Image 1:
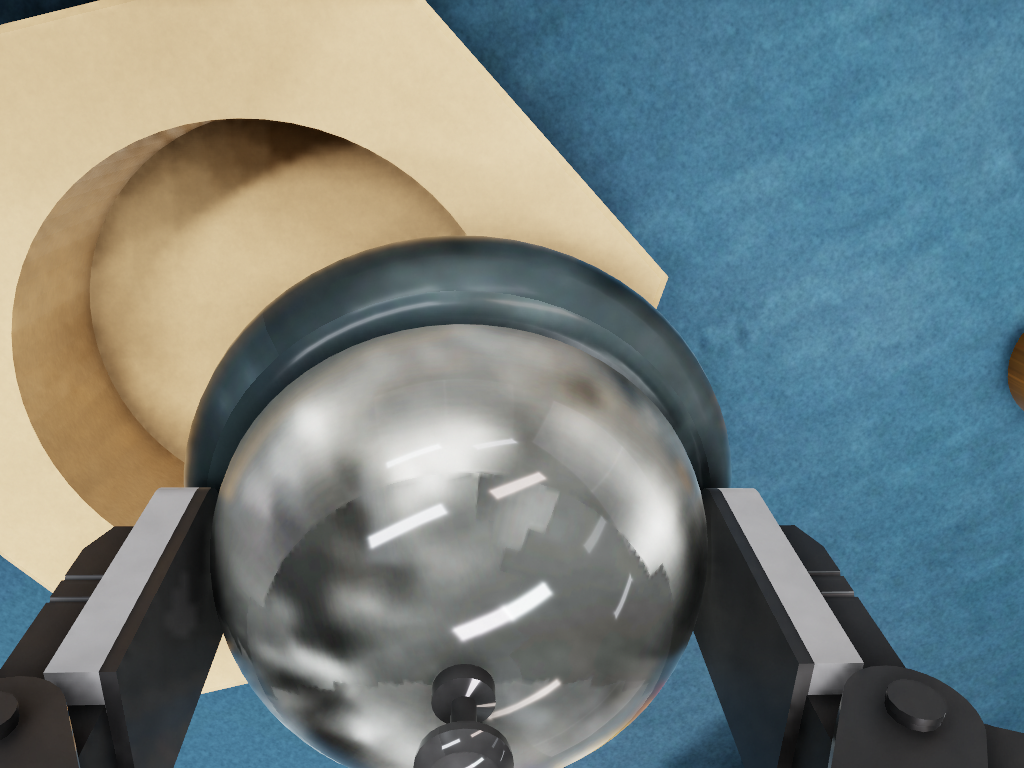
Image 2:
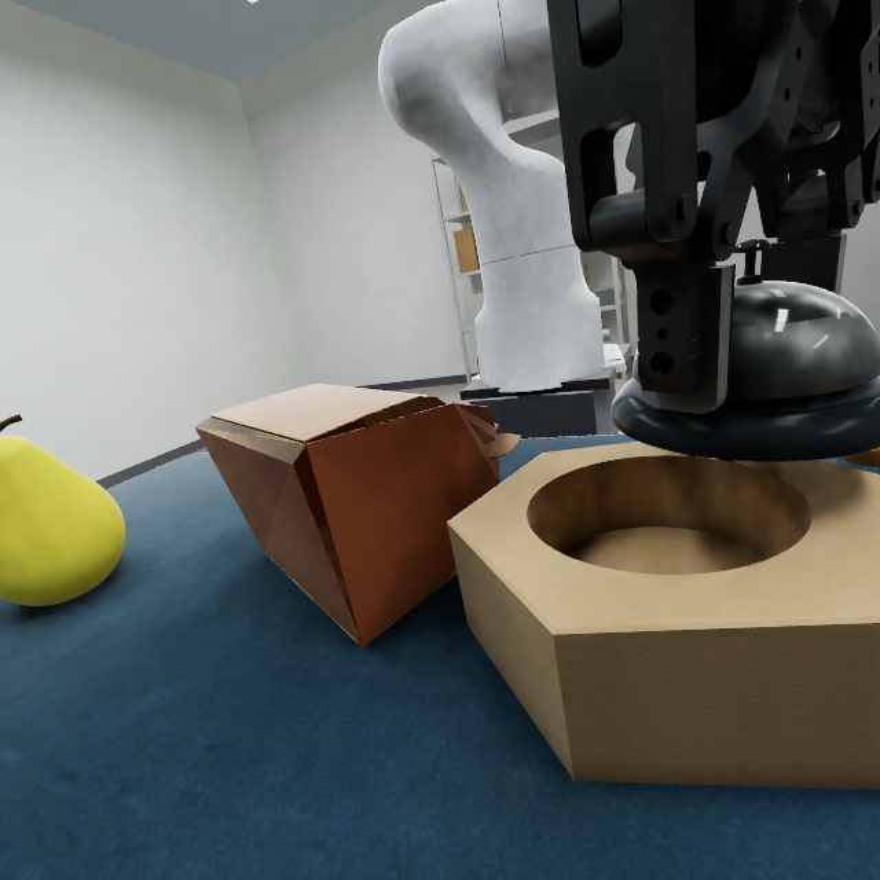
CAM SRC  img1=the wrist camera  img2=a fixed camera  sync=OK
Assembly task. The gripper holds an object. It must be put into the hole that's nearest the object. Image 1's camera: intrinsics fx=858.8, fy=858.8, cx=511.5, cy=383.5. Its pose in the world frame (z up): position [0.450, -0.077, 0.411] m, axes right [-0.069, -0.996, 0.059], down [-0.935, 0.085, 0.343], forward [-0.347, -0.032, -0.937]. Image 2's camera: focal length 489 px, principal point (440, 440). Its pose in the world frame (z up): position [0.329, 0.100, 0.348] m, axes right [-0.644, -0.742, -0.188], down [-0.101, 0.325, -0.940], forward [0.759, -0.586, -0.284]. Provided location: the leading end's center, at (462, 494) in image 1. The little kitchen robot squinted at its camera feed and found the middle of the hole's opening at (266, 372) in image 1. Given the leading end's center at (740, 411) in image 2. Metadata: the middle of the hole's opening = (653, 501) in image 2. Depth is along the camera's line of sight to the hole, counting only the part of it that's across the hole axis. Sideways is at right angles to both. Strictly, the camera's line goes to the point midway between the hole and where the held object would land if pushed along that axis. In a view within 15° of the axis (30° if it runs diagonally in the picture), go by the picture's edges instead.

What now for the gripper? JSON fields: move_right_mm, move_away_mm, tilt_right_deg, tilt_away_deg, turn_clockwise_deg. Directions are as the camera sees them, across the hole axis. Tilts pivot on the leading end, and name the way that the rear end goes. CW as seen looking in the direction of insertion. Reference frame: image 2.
{"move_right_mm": -26.6, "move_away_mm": -23.5, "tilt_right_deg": -3, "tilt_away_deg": 2, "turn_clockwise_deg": 0}
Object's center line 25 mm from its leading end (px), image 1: (463, 597)
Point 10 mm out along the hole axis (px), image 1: (253, 393)
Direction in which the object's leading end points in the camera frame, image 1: [-0.06, -0.41, 0.91]
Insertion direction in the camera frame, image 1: [-0.06, -0.34, 0.94]
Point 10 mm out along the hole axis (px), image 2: (651, 473)
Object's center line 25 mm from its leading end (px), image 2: (745, 336)
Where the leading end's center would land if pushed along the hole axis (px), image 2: (741, 473)
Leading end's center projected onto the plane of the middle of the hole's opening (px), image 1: (462, 437)
